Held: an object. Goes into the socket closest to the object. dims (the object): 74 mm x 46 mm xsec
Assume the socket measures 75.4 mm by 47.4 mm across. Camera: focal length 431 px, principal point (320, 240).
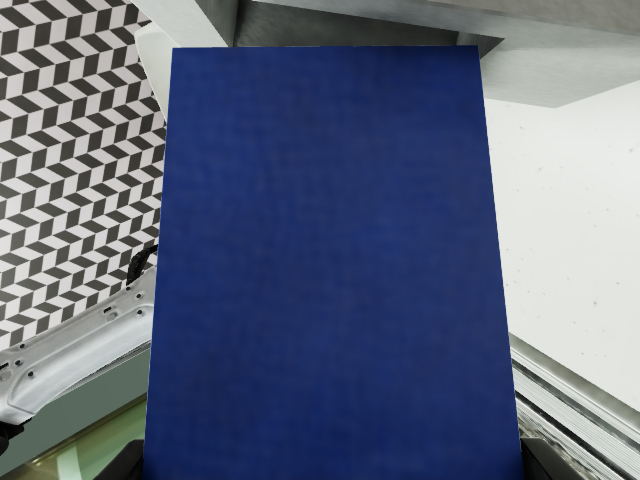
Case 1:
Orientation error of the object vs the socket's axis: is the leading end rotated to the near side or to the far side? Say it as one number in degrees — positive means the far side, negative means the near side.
20

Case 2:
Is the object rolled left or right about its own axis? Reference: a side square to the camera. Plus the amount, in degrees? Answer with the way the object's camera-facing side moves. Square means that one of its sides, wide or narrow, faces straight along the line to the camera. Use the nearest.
1° right

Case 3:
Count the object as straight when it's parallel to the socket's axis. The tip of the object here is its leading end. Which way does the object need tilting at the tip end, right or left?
Right

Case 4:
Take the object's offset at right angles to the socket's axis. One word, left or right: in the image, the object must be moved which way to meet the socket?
right

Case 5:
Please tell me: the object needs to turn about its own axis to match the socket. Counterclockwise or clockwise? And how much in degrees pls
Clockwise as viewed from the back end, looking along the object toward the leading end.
0°

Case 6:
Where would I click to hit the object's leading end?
(324, 97)

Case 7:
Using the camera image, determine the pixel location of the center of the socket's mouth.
(343, 46)

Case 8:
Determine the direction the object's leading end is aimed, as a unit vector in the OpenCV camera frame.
[-0.01, -0.98, 0.22]

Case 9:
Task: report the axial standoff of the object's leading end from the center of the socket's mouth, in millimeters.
15

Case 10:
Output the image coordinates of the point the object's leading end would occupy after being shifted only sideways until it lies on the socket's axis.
(335, 98)

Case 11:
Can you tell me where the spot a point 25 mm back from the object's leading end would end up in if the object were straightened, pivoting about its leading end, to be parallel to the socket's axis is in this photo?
(311, 182)

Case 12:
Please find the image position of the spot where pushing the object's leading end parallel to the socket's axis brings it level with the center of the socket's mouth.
(331, 44)
